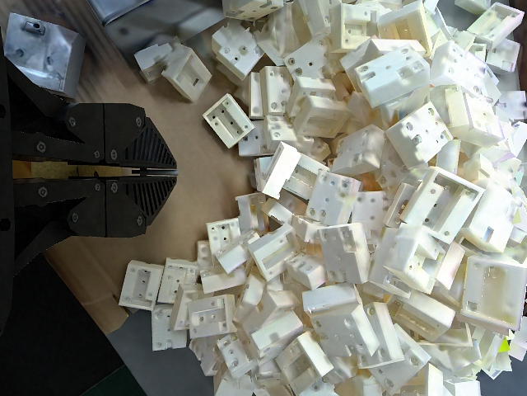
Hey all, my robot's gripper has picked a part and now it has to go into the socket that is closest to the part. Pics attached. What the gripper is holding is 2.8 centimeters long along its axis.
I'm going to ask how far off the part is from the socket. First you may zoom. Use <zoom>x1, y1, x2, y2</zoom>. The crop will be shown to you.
<zoom>60, 100, 190, 230</zoom>
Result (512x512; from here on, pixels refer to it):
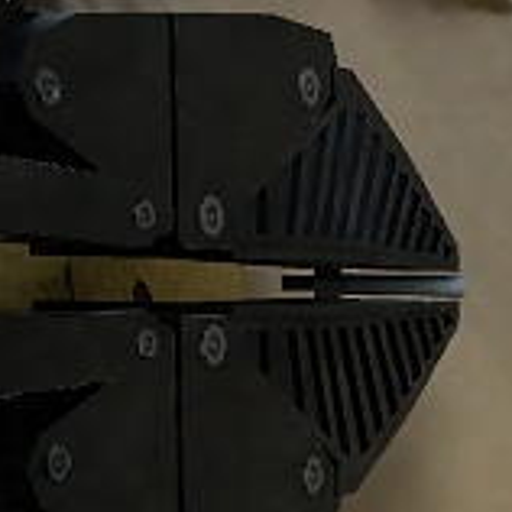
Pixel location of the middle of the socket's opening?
(145, 306)
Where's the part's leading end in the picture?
(282, 282)
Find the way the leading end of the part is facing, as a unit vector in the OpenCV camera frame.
[-0.96, -0.01, -0.29]
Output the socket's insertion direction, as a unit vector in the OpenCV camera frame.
[-0.98, 0.17, -0.15]
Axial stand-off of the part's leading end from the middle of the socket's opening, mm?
22.0 mm
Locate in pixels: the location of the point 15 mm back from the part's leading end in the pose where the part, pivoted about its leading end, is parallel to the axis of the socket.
(378, 268)
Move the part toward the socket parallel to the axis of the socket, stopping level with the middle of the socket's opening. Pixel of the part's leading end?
(136, 304)
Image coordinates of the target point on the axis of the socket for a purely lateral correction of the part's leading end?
(288, 285)
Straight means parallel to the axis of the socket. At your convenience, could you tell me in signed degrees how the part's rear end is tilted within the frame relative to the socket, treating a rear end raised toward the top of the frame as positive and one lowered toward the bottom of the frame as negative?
-11°
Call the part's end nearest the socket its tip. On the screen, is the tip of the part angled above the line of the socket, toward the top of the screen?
Yes
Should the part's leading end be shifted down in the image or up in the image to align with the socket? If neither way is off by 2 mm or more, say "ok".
ok
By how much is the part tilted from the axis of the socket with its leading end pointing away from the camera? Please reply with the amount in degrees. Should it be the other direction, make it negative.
-7
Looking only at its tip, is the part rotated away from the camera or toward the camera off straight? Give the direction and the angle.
Toward the camera, 7°
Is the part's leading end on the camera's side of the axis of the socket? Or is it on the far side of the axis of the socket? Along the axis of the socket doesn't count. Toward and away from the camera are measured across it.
camera's side
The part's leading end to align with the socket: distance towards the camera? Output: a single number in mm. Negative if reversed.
-3.6
